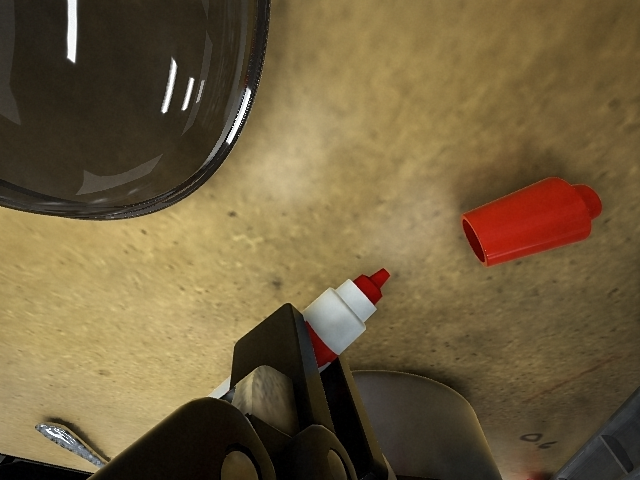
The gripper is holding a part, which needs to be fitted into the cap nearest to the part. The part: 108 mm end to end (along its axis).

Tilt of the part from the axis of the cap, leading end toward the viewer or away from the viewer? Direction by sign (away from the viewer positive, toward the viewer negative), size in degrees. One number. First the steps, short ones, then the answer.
If it were straight, the part would be seen about 97° from end-on
It's seen about 81° from end-on
Its back end leans 97 - 81 = 16° toward the viewer, so its leading end points away from the viewer
Answer: +16
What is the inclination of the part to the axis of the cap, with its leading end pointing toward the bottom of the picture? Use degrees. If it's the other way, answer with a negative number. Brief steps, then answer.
Leading end at (386, 271)
20 mm back along its center line: (338, 316)
If it were straight, that would be at (328, 292)
The difference has a component of 24.7 px toward the bottom of the picture
At about 3.24 px/mm, that's 24.7 / 3.24 = 7.6 mm
Its back end leans asin(7.6 / 20) = 22° that way, so its leading end points toward the top of the picture
Answer: -22
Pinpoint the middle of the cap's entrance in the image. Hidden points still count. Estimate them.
(473, 240)
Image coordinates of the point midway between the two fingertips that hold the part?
(290, 347)
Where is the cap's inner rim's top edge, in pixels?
(463, 219)
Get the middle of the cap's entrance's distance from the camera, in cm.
8.8 cm
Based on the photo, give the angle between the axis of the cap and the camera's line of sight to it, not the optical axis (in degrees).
80
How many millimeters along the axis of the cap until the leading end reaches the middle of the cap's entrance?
25.9 mm
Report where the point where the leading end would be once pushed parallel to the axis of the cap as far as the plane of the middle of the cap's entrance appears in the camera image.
(475, 240)
